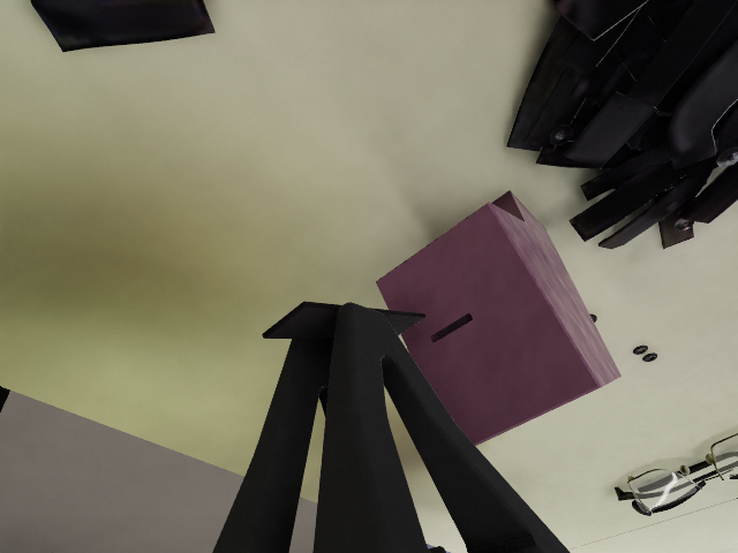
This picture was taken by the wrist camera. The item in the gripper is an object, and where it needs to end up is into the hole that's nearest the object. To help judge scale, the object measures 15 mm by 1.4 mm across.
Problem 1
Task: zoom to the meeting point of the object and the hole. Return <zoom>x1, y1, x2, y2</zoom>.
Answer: <zoom>280, 200, 530, 450</zoom>
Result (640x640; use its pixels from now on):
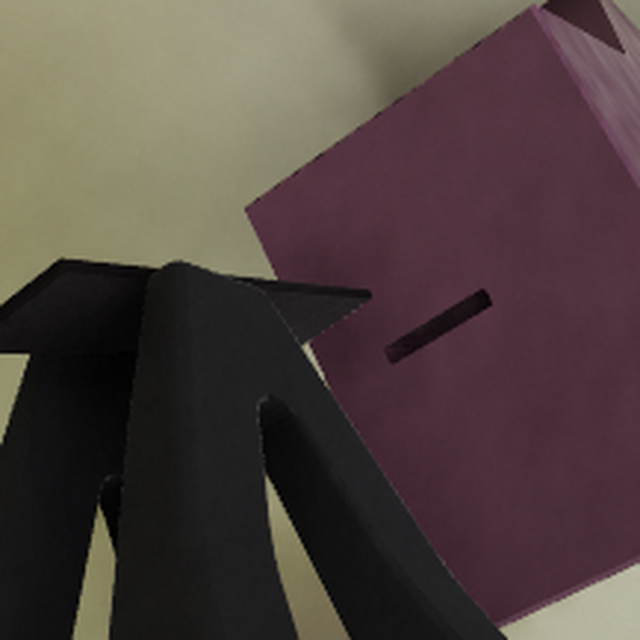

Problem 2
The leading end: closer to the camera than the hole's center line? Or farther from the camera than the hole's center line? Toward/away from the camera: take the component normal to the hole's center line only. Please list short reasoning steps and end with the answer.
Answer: Leading end at [326, 323], hole at [436, 327]
Gap along the axis ≈ 8.6 mm
Pushed straight in, it lands at [358, 324]
Its miss has a component of 78.1 px farther from the camera
Scale that way ≈ 7.06 px/mm
Offset = 78.1 / 7.06 = 11.1 mm
=> farther

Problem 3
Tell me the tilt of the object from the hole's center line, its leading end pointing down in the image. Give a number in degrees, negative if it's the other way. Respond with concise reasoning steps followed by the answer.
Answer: Leading end at [326, 323]
50 mm back along its center line: [65, 309]
If it were straight, that would be at [68, 322]
The difference has a component of 12.8 px up in the image
At about 10.69 px/mm, that's 12.8 / 10.69 = 1.2 mm
Its tail end leans asin(1.2 / 50) = 1° that way, so its leading end points down in the image
=> 1

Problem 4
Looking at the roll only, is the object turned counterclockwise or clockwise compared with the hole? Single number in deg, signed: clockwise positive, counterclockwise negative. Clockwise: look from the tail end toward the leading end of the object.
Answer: -2

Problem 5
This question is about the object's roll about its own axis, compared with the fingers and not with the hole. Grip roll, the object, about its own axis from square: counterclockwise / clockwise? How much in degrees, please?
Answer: counterclockwise, 6°

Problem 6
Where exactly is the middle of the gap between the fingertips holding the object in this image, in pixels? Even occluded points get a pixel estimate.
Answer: [148, 313]

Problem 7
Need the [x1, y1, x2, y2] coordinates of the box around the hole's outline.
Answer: [384, 290, 491, 362]

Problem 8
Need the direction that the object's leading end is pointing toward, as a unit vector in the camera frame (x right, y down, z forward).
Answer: [0.55, 0.11, 0.83]
